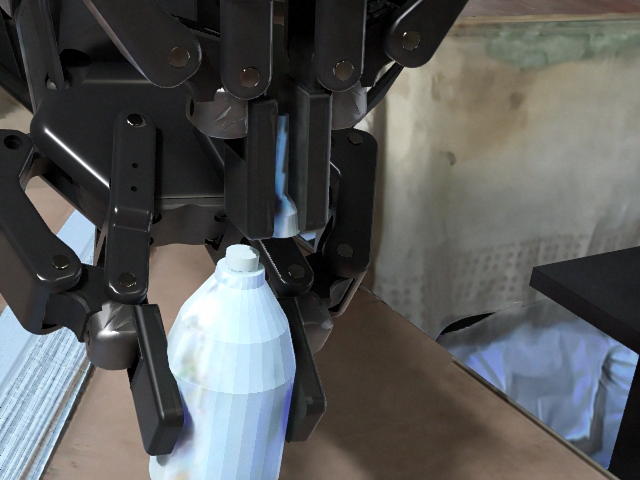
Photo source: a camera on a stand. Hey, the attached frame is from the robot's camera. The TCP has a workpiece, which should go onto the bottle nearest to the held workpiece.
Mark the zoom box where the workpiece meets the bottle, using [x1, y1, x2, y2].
[170, 60, 420, 310]
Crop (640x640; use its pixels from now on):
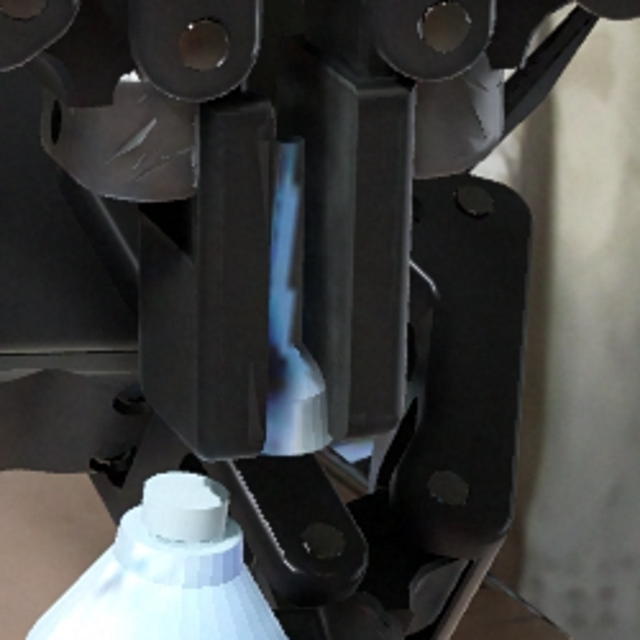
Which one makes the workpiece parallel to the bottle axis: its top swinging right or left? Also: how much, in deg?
4 degrees right
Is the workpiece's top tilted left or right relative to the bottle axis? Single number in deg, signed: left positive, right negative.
4
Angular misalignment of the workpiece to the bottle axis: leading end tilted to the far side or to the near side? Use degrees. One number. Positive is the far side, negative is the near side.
-2
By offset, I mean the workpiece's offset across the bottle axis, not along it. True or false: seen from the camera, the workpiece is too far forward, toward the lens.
True
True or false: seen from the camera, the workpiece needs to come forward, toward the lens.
False
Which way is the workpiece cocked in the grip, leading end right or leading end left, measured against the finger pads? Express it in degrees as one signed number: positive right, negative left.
-3
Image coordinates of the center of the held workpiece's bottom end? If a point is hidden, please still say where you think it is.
[272, 430]
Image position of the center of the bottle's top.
[186, 490]
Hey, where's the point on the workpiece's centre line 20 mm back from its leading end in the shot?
[286, 248]
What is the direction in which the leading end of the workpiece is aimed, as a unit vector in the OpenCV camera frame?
[-0.08, 0.92, 0.38]
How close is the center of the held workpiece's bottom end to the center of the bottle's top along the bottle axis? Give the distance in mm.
9.6 mm
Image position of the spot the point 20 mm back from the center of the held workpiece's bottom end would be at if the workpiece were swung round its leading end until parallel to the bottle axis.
[298, 251]
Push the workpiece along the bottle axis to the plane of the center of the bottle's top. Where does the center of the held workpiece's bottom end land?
[261, 513]
